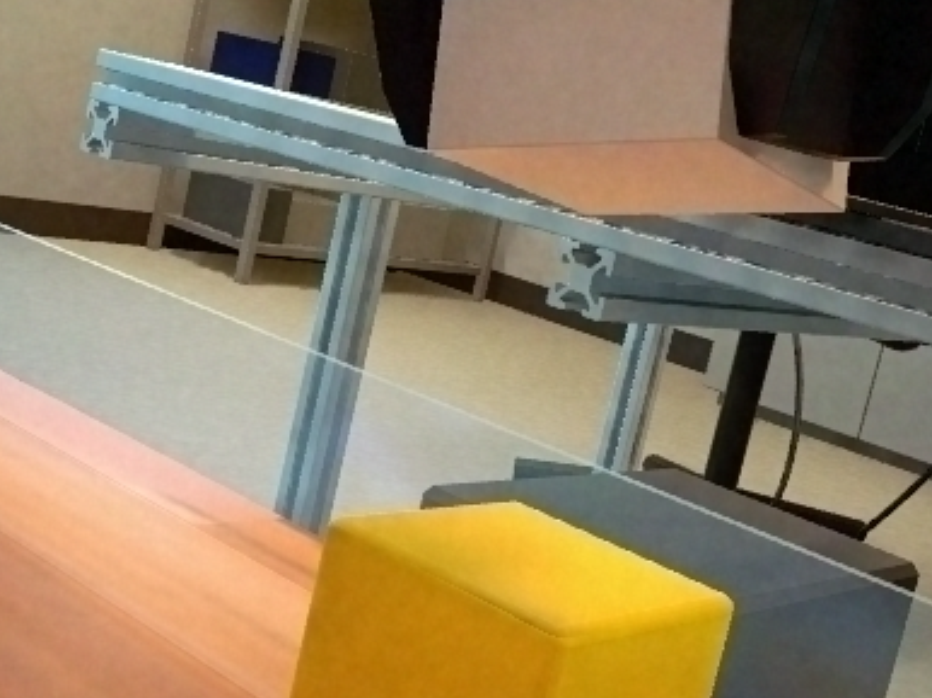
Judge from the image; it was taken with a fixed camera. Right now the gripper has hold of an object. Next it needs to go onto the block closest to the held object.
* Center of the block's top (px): (535, 556)
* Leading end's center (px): (641, 182)
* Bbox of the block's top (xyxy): [321, 497, 743, 636]
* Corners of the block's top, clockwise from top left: (321, 513), (515, 497), (743, 598), (562, 636)
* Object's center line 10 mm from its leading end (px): (651, 77)
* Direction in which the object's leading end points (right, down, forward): [-0.11, 0.99, -0.11]
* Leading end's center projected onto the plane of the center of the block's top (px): (548, 563)
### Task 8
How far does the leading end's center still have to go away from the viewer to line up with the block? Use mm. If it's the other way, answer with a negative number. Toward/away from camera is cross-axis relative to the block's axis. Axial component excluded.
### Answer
1
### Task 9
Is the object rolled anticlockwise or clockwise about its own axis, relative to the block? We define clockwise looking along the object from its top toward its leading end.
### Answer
Anticlockwise
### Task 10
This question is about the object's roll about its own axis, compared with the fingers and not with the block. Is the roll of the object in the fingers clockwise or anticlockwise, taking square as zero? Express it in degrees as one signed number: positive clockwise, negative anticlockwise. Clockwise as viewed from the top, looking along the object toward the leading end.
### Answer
-6
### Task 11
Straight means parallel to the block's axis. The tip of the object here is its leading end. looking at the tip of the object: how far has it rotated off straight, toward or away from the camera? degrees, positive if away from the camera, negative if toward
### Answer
-13°
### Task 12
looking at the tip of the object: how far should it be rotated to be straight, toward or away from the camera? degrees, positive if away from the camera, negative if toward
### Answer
+13°
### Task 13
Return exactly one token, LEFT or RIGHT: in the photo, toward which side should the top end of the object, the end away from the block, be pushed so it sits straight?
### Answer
RIGHT
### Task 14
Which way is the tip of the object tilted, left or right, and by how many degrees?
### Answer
Right, 8 degrees
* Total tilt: 15°
